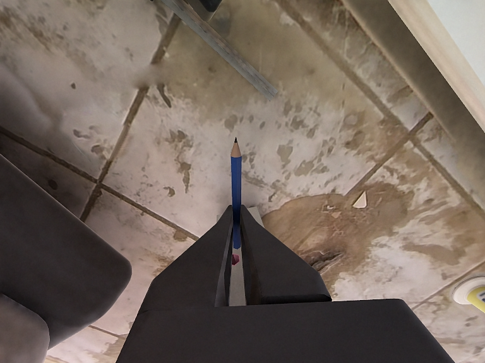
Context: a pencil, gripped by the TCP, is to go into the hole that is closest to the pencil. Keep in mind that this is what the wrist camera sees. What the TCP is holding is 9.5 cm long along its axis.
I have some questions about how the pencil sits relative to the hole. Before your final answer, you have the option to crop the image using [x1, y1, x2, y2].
[200, 200, 300, 300]
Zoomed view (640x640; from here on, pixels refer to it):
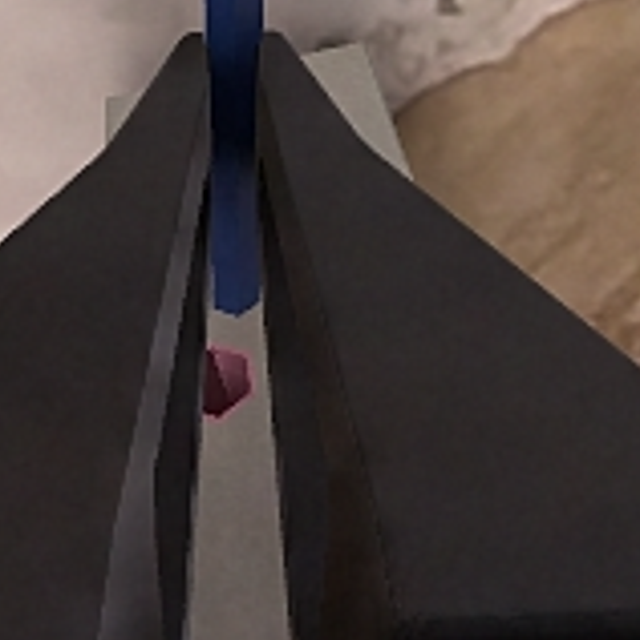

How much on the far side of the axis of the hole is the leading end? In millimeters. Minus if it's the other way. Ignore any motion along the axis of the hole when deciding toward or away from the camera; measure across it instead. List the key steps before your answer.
Leading end at (234, 294), hole at (215, 381)
Gap along the axis ≈ 28.6 mm
Pushed straight in, it lands at (266, 404)
Its miss has a component of 40.7 px closer to the camera
Scale that way ≈ 6.1 px/mm
Offset = 40.7 / 6.1 = 6.7 mm
=> -6.7

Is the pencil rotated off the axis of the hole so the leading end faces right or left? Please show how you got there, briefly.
Leading end at (234, 294)
30 mm back along its center line: (233, 134)
If it were straight, that would be at (192, 147)
The difference has a component of 43.0 px right
At about 8.27 px/mm, that's 43.0 / 8.27 = 5.2 mm
Its tail end leans asin(5.2 / 30) = 10° that way, so its leading end points left
=> Left

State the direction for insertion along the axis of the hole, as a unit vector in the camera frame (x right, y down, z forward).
[0.15, 0.83, 0.54]

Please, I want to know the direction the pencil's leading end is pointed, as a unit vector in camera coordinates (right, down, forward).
[-0.01, 0.87, 0.50]

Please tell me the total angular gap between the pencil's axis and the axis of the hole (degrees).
10

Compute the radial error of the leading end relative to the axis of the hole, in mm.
9.3
